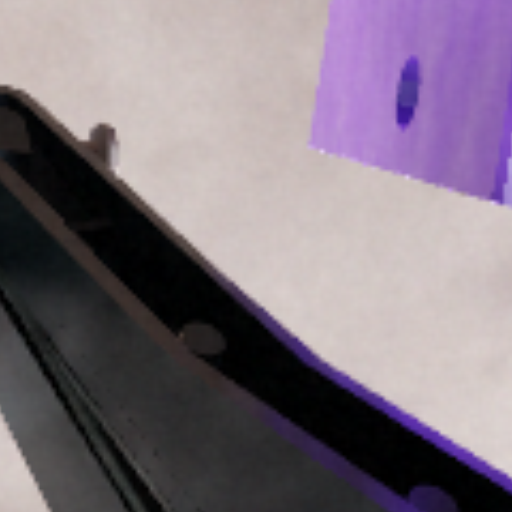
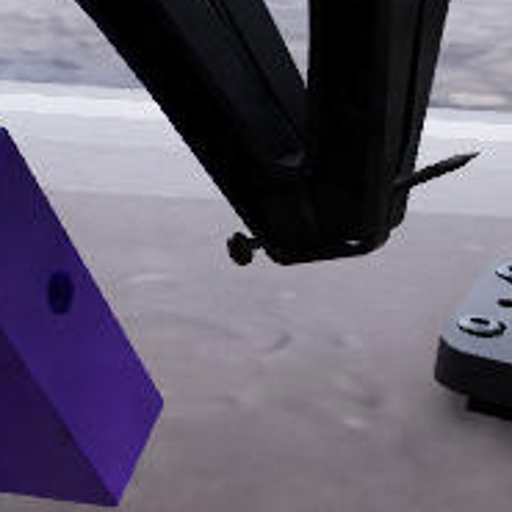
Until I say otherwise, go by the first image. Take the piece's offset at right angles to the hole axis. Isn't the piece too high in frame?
No

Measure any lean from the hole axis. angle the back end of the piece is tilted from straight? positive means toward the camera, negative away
+20.5°

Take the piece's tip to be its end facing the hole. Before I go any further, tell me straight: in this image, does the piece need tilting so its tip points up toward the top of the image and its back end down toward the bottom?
No

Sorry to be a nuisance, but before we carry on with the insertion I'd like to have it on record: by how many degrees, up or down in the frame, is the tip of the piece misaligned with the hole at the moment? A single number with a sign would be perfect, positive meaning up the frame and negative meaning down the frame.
+7.7°

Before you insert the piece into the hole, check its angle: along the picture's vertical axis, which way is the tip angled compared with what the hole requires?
Up
